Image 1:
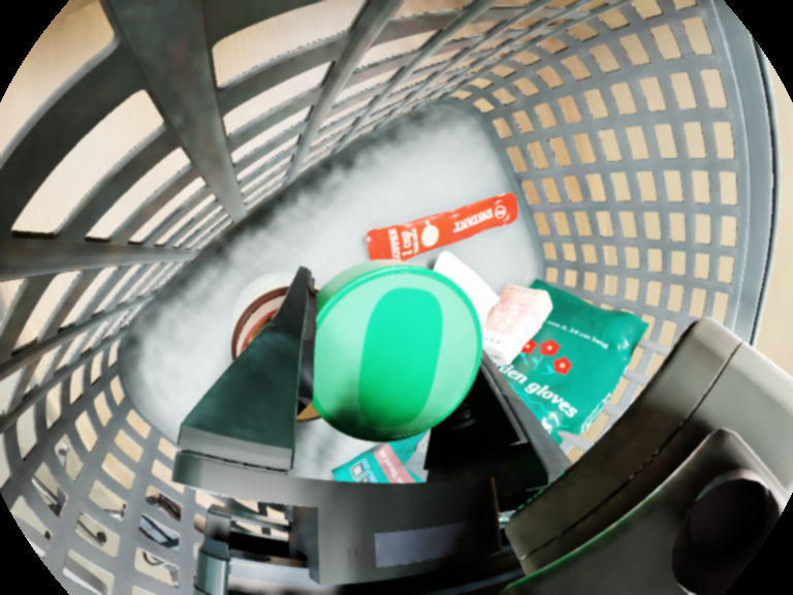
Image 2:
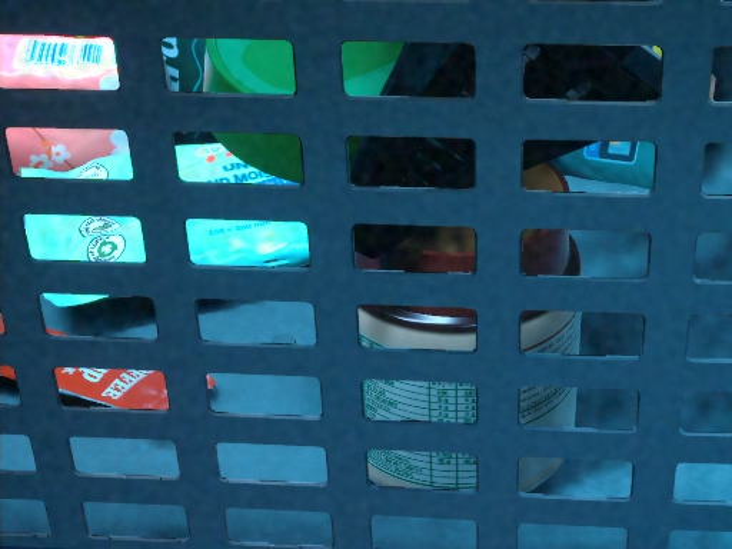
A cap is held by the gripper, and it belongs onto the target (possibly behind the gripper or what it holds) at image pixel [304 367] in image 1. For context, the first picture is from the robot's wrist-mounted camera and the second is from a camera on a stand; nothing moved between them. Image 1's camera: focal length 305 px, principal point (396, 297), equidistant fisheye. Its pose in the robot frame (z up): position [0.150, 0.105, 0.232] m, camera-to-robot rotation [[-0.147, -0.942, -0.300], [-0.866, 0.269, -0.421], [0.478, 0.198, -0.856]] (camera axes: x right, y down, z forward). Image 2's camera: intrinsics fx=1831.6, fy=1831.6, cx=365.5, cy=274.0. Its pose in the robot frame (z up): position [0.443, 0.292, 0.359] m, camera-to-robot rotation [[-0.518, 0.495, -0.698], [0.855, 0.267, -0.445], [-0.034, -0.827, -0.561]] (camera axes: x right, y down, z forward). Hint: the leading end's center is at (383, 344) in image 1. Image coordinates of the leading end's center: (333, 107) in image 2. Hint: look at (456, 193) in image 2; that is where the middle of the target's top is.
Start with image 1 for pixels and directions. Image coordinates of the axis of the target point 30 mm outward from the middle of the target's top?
(322, 400)
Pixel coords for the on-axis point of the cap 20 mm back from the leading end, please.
(401, 363)
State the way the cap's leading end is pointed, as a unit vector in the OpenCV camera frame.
[-0.33, -0.19, 0.92]
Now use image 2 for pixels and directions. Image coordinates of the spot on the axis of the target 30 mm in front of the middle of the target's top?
(455, 91)
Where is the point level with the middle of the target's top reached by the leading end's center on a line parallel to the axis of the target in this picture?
(337, 179)
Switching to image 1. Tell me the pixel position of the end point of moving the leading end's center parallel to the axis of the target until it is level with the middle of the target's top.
(362, 328)
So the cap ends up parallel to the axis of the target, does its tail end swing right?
yes
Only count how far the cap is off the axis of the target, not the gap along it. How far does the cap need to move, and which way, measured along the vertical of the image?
13.8 mm toward the bottom
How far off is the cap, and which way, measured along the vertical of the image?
13.8 mm toward the top
